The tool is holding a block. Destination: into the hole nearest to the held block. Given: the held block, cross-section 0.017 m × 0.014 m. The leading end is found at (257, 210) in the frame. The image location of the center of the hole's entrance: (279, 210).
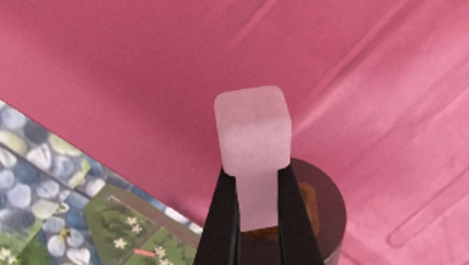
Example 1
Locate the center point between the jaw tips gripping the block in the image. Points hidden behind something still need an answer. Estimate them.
(257, 166)
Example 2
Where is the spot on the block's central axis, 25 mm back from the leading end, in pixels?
(255, 165)
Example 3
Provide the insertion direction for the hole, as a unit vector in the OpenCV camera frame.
[0.04, 0.67, 0.74]
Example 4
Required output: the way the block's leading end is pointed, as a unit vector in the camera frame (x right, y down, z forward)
[0.03, 0.67, 0.74]
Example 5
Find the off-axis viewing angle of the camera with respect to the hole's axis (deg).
28°
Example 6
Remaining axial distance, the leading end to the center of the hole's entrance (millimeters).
1.3 mm
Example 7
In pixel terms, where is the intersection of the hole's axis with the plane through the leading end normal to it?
(279, 208)
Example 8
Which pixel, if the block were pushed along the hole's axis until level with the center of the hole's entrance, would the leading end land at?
(257, 213)
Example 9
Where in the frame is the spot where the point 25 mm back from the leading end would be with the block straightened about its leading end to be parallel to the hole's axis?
(254, 165)
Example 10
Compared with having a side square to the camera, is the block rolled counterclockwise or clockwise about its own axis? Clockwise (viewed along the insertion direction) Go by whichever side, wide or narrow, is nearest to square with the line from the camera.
Counterclockwise
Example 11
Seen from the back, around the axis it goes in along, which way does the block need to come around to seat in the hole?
Clockwise
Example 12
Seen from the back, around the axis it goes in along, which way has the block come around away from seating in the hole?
Counterclockwise
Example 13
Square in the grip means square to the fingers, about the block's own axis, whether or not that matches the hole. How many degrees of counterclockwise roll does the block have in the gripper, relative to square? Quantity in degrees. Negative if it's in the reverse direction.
9
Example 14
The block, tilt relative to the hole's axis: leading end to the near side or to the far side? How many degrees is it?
0°
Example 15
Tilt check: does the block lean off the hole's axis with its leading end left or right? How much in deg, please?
0°
